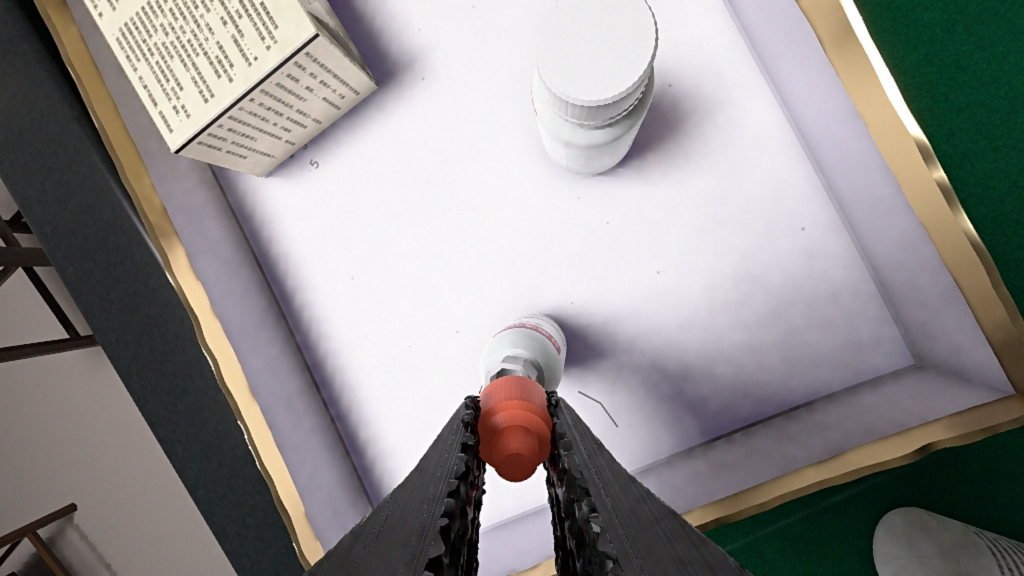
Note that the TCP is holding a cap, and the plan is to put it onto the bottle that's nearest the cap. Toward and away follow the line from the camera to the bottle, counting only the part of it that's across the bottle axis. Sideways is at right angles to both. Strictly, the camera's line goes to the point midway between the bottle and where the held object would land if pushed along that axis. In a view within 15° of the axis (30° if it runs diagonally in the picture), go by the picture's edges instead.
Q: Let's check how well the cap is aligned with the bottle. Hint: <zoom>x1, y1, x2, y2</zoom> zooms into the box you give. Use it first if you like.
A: <zoom>430, 310, 610, 490</zoom>
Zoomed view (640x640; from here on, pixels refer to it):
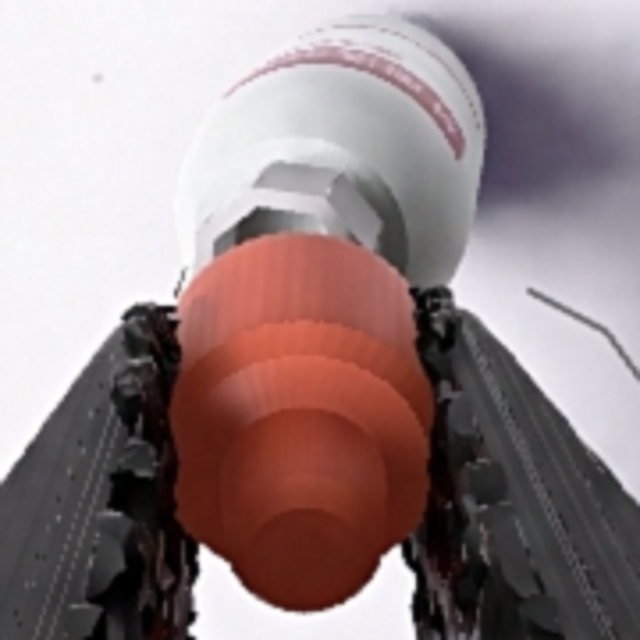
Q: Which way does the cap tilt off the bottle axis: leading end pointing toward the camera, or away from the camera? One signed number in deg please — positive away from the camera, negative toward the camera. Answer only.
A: -4
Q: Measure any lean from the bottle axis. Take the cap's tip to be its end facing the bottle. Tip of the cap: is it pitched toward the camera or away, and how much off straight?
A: Toward, 4°
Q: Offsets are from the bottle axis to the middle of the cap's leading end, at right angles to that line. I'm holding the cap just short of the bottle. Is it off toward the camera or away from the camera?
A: It's off away from the camera.
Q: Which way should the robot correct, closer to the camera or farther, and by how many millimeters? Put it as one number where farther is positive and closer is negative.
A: -1.0 mm
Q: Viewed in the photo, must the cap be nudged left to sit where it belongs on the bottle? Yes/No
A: Yes
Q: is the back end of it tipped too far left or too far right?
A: right
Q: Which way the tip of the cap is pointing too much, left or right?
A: It points too much to the left.
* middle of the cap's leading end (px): [297, 356]
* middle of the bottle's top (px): [279, 280]
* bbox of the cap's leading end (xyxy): [160, 229, 434, 478]
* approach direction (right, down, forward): [0.16, -0.06, 0.99]
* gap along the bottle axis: 8.8 mm
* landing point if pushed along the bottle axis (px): [315, 313]
